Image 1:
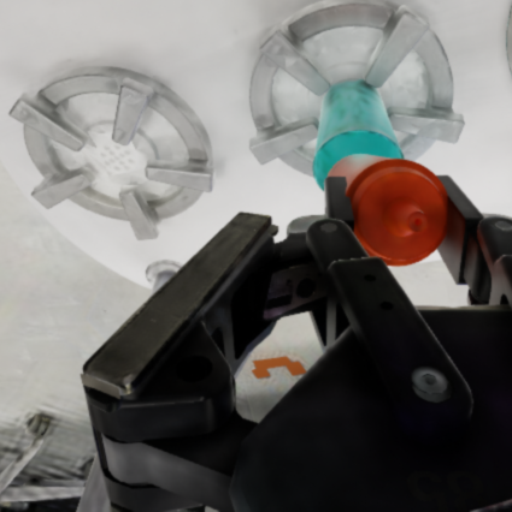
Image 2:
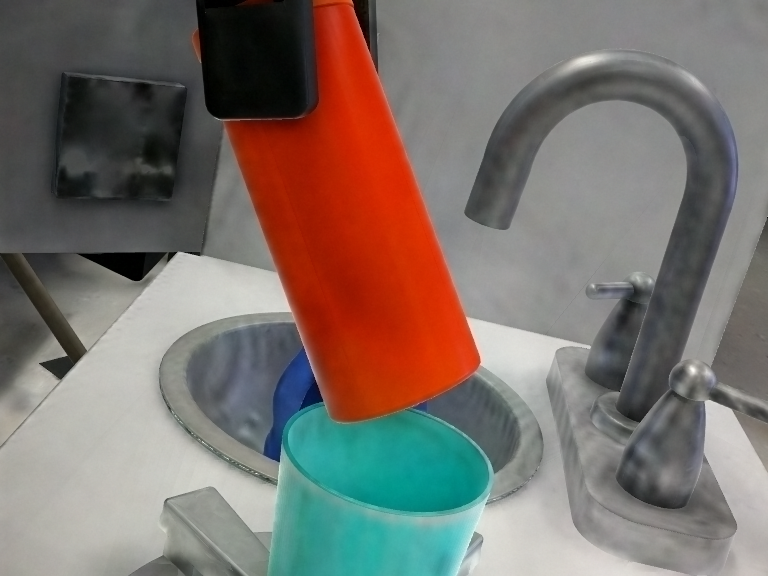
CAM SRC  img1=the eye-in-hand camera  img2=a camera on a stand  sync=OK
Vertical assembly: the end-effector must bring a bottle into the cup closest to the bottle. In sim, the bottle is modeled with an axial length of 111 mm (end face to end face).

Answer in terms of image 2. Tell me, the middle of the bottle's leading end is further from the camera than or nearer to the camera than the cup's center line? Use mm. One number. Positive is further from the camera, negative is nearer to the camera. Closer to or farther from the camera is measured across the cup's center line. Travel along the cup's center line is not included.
0
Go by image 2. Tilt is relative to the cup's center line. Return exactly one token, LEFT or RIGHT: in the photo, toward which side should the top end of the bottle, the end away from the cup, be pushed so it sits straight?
RIGHT
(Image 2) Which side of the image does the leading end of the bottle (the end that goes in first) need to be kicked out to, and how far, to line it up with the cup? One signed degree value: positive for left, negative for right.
35°
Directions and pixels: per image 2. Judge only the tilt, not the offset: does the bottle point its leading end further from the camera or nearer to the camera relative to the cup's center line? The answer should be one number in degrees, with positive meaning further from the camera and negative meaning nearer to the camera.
-12
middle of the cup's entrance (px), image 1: [358, 169]
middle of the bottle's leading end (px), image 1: [359, 189]
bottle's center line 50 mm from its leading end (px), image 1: [376, 197]
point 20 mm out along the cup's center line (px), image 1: [360, 193]
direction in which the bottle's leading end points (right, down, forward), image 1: [-0.01, -0.02, 1.00]
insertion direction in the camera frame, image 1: [0.04, -0.61, 0.79]
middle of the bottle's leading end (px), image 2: [406, 391]
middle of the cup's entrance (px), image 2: [389, 451]
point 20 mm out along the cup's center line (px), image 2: [408, 373]
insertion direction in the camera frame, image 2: [-0.21, 0.91, 0.34]
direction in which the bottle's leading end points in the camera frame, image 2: [0.36, 0.93, 0.09]
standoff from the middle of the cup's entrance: 16 mm
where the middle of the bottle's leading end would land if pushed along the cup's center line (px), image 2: [391, 452]
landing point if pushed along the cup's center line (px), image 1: [358, 169]
